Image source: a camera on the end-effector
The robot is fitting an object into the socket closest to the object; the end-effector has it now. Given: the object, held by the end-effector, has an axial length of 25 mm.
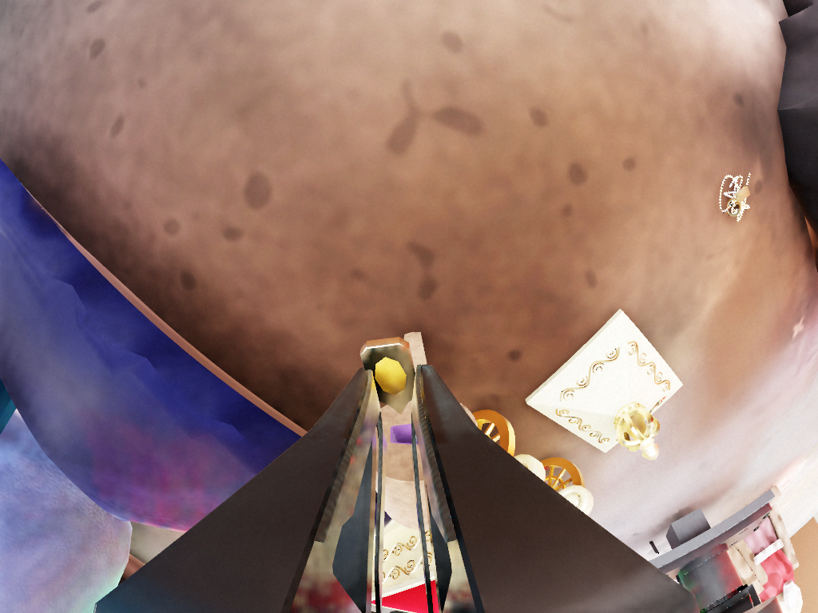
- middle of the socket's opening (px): (417, 433)
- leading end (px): (401, 412)
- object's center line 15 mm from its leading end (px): (391, 372)
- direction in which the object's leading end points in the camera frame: [0.16, 0.84, 0.51]
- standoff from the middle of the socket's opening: 23 mm
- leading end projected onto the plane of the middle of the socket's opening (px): (414, 462)
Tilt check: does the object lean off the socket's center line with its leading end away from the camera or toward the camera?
away
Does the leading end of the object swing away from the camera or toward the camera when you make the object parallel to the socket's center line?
toward
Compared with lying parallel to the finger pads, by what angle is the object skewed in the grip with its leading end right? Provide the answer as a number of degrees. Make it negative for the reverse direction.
7
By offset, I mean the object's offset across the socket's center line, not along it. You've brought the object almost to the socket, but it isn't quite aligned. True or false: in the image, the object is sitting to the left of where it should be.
True
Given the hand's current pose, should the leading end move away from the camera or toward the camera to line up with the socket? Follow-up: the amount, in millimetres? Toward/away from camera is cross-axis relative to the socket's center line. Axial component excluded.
12 mm away
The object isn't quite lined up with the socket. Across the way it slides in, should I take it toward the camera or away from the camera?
away
